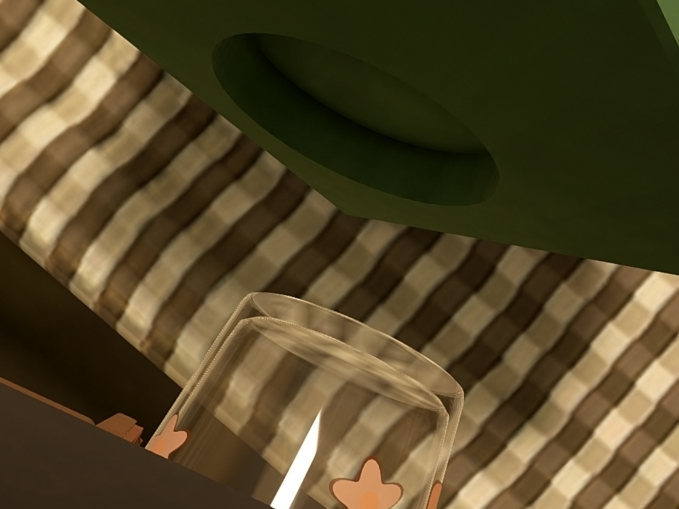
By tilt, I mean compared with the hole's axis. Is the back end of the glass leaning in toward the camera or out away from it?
toward

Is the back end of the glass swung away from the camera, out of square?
No

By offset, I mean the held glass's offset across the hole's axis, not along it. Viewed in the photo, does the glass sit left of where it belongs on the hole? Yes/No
No

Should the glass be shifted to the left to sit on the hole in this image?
Yes

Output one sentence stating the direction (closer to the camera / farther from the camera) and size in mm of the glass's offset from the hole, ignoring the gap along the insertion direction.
The glass is 32.3 mm farther from the camera.
